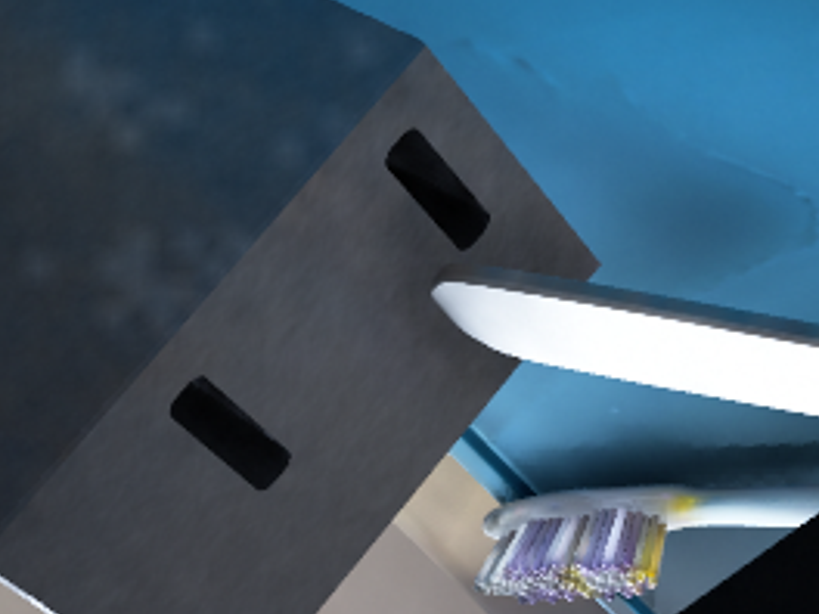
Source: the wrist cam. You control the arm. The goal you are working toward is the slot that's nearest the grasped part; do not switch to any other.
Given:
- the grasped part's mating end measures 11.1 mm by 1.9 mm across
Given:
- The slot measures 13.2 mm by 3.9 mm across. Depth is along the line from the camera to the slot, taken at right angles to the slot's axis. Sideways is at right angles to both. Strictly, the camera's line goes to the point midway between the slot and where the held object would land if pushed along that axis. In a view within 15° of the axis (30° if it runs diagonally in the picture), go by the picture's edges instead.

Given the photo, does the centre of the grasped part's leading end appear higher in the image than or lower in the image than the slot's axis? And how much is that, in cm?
0.8 cm lower

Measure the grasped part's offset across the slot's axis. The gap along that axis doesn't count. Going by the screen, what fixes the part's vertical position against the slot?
Bring it higher

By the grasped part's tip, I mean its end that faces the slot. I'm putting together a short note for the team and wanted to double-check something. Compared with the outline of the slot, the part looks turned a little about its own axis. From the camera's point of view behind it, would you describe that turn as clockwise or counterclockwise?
Clockwise

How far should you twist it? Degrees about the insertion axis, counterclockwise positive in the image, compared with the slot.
+4

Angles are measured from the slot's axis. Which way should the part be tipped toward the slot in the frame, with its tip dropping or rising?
rising

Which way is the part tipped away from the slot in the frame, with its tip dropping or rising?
dropping

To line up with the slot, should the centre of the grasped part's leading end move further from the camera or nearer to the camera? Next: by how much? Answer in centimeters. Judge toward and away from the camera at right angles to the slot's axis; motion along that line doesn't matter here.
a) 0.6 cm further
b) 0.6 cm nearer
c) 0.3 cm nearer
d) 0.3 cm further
c

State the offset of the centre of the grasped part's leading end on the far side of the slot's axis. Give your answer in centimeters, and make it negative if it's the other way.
+0.3
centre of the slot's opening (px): [439, 191]
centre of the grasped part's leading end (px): [444, 302]
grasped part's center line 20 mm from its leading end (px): [633, 336]
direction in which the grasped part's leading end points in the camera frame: [-0.79, -0.14, 0.59]
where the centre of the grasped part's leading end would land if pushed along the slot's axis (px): [418, 287]
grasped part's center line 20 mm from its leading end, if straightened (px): [608, 397]
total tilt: 14 degrees
